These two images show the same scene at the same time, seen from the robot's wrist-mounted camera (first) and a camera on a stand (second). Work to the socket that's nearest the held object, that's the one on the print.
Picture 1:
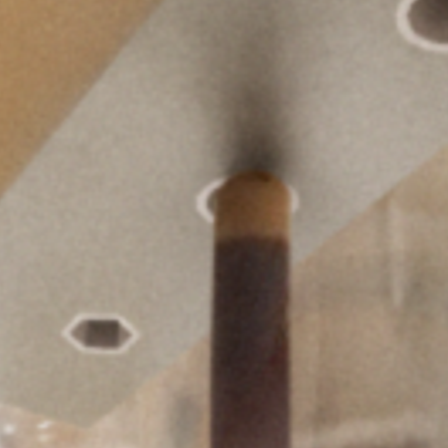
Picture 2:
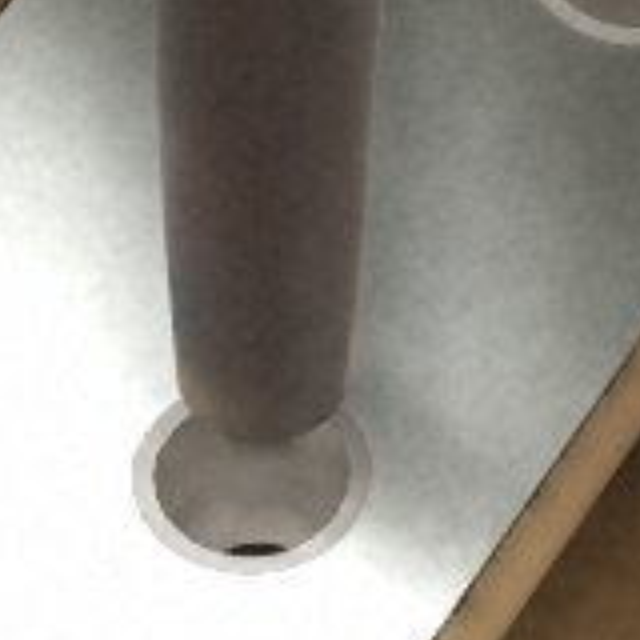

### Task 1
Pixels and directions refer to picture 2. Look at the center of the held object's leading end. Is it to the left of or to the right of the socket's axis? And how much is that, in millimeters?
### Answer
right, 0.3 mm
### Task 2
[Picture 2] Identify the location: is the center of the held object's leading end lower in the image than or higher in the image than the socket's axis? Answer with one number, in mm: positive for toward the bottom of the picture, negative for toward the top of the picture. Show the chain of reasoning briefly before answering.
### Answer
Leading end at (264, 380), socket at (252, 473)
Gap along the axis ≈ 1.2 mm
Pushed straight in, it lands at (264, 386)
Its miss has a component of 87.4 px toward the top of the picture
Scale that way ≈ 20.36 px/mm
Offset = 87.4 / 20.36 = 4.3 mm
Answer: -4.3
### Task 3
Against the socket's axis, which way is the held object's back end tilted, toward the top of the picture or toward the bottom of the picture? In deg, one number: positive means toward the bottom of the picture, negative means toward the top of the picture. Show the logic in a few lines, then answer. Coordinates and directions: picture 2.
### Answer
Leading end at (264, 380)
30 mm back along its center line: (264, 124)
If it were straight, that would be at (262, 164)
The difference has a component of 40.2 px toward the top of the picture
At about 24.68 px/mm, that's 40.2 / 24.68 = 1.6 mm
Its back end leans asin(1.6 / 30) = 3° that way, so its leading end points toward the bottom of the picture
Answer: -3
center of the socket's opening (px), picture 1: (247, 202)
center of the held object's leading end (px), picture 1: (252, 186)
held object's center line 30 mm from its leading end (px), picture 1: (249, 433)
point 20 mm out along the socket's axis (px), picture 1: (244, 363)
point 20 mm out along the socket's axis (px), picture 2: (249, 354)
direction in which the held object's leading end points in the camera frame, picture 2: [-0.24, 0.31, 0.92]
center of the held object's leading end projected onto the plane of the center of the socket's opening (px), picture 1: (252, 177)
